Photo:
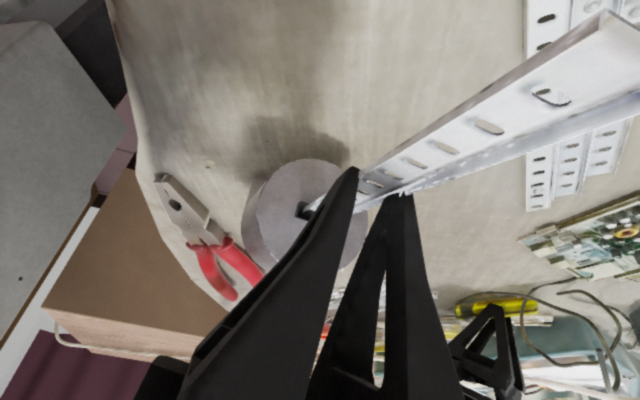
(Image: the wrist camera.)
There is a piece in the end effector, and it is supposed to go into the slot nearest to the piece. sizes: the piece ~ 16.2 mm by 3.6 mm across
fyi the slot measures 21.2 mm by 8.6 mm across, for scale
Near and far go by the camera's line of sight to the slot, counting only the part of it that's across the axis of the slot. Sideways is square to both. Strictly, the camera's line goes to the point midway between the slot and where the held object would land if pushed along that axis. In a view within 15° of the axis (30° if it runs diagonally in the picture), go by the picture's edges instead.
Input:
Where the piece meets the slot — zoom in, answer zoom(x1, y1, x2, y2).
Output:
zoom(260, 140, 360, 240)
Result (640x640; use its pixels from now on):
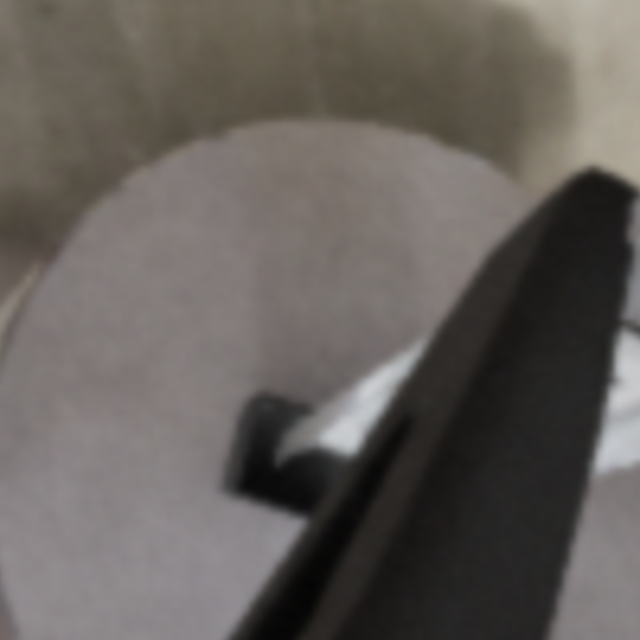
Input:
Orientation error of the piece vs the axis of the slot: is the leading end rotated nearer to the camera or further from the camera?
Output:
Further
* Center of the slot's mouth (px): (359, 482)
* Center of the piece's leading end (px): (364, 478)
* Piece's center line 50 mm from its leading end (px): (553, 385)
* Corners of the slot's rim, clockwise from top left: (262, 398), (477, 474), (455, 565), (236, 490)
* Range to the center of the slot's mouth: 18.8 cm
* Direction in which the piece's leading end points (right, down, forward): [-0.26, 0.16, 0.95]
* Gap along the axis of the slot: 0.9 mm
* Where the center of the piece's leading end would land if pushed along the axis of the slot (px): (360, 480)
